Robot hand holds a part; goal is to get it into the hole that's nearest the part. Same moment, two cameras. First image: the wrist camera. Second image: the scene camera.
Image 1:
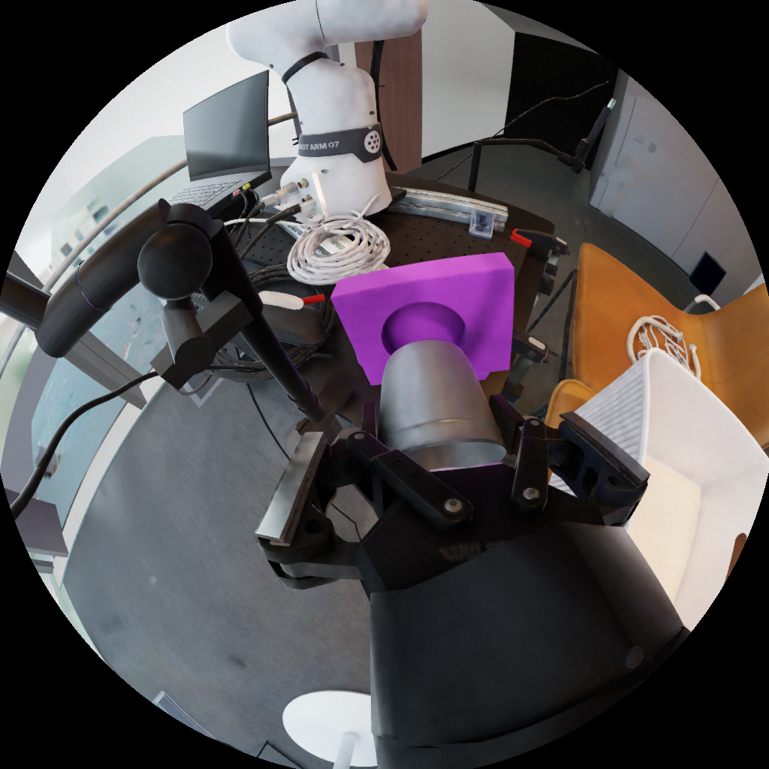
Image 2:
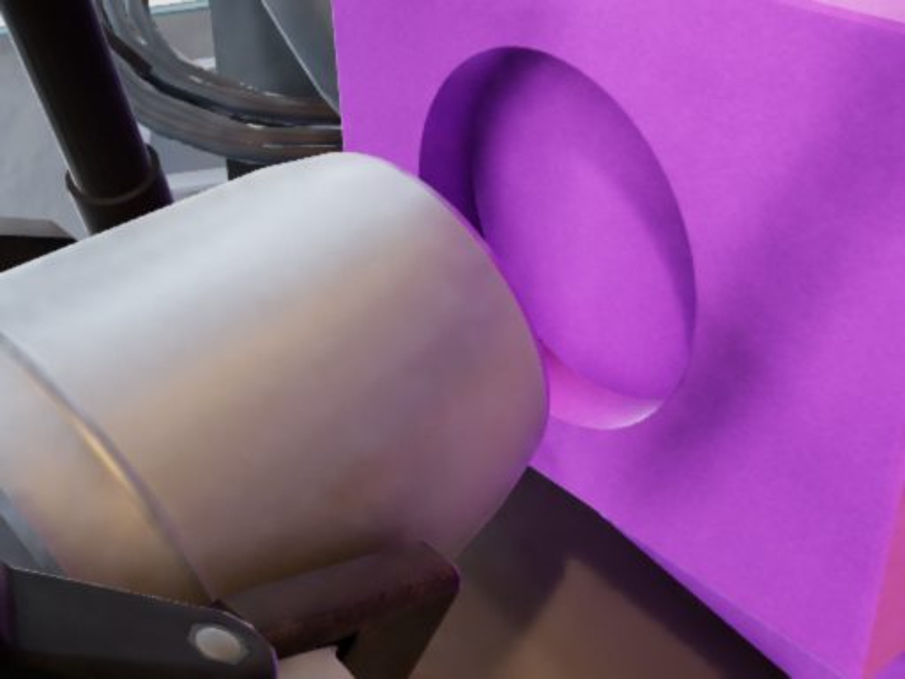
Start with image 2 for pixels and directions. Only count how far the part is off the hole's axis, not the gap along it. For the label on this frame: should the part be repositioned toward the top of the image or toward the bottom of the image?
Top

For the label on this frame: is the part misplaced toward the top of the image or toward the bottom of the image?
Bottom

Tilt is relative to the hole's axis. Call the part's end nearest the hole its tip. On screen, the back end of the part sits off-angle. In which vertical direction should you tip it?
Up

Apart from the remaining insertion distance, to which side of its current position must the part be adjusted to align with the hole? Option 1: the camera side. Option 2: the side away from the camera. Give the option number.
1
